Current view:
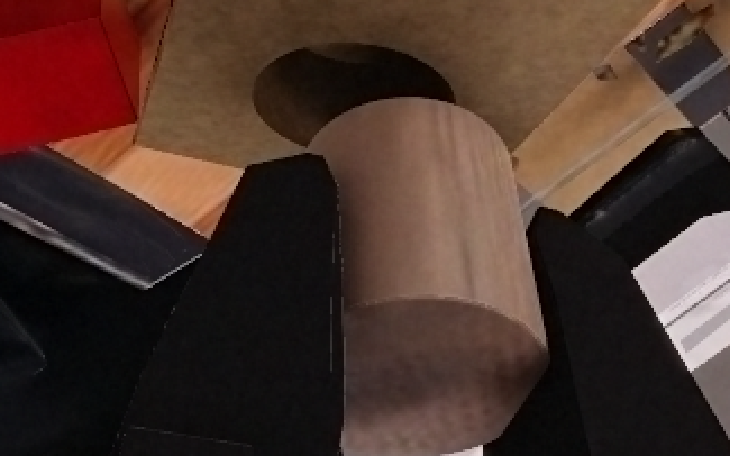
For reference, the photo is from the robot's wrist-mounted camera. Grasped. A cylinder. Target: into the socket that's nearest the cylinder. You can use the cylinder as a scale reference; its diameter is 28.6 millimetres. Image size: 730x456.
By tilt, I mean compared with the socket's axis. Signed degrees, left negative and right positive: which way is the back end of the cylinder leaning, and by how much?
+3.0°
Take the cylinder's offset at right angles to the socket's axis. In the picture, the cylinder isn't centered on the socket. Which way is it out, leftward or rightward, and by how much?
Rightward, 7.8 mm
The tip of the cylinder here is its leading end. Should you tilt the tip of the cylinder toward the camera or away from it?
toward
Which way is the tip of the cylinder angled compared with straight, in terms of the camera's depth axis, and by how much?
Away from the camera, 16.4°
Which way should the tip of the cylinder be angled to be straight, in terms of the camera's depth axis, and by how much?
Toward the camera, 16.4°
